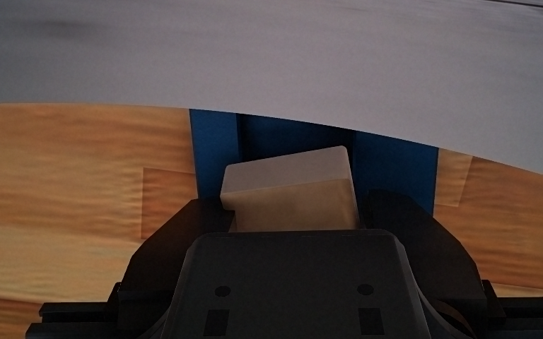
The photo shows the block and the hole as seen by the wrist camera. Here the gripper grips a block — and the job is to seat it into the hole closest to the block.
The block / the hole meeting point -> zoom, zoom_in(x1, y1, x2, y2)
zoom_in(110, 9, 440, 339)
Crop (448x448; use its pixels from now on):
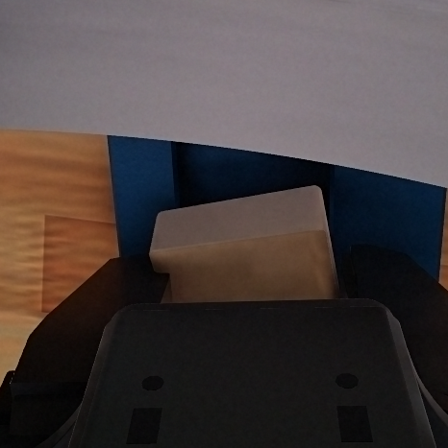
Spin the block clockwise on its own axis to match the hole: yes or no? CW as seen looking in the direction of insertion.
yes
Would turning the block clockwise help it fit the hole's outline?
Yes.
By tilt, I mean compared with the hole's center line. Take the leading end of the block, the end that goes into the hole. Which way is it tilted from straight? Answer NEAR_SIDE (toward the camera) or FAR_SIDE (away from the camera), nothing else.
NEAR_SIDE
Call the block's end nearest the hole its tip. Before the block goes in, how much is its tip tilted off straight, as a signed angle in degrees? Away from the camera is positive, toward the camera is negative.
-7°
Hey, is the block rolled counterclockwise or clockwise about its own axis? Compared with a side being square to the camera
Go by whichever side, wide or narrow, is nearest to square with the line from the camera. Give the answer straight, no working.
counterclockwise
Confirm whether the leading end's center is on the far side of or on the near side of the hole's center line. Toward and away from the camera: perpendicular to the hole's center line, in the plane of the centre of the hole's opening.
far side
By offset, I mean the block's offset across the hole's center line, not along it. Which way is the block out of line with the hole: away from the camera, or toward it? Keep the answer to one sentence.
It is out of line away from the camera.
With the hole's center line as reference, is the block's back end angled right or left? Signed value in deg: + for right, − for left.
-1
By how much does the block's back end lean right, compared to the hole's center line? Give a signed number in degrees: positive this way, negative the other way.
-1
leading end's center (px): (253, 264)
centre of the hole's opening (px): (253, 182)
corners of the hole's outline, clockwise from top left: (168, 107), (336, 102), (332, 251), (178, 254)
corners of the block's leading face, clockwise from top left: (155, 210), (320, 182), (344, 313), (194, 336)
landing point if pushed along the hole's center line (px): (252, 229)
